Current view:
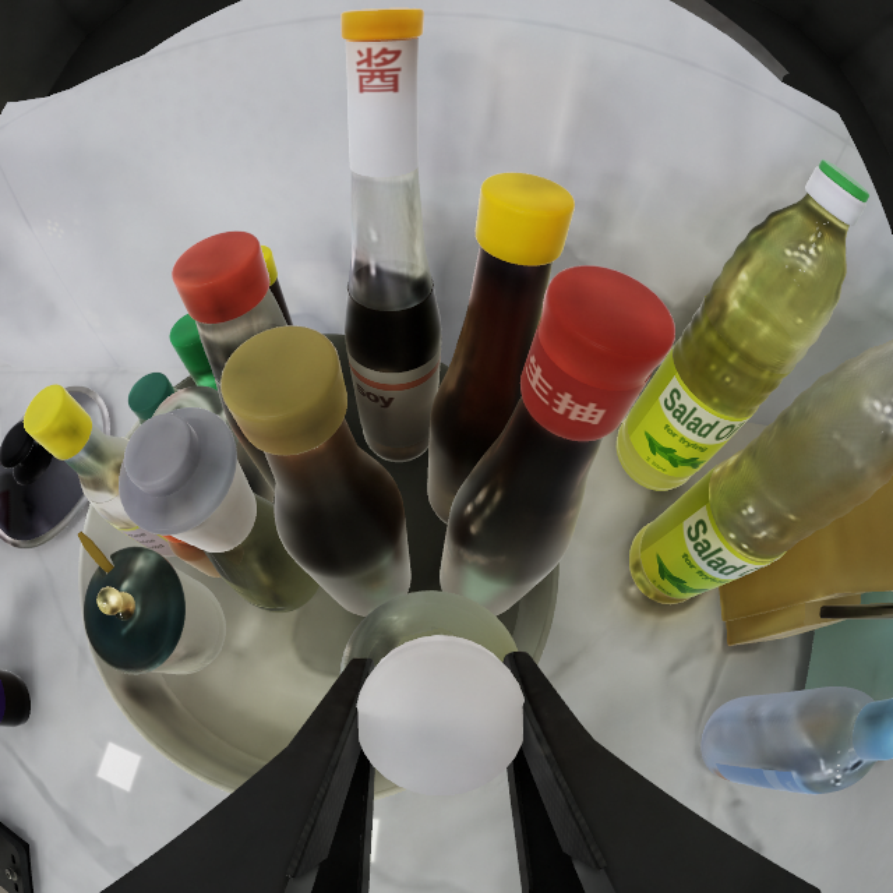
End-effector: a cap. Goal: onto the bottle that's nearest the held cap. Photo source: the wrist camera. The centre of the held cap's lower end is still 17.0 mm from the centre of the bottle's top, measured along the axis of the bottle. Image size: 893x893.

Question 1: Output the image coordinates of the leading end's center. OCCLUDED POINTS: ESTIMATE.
(440, 708)
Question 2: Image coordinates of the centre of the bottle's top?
(435, 678)
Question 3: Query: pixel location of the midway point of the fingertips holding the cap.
(439, 672)
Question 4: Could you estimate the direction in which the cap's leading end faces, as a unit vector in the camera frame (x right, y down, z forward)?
[-0.03, 0.32, 0.95]
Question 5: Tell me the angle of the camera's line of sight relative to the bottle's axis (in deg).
1
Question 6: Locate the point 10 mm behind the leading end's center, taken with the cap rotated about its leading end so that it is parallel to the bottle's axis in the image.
(442, 711)
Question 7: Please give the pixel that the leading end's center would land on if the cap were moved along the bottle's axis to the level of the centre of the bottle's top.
(437, 703)
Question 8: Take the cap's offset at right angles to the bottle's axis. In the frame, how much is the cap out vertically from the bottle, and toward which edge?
6.1 mm, toward the bottom edge
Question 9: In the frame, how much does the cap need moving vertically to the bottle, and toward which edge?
6.1 mm, toward the top edge
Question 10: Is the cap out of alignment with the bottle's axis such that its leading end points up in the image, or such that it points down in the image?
Up
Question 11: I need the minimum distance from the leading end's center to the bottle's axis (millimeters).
6.2
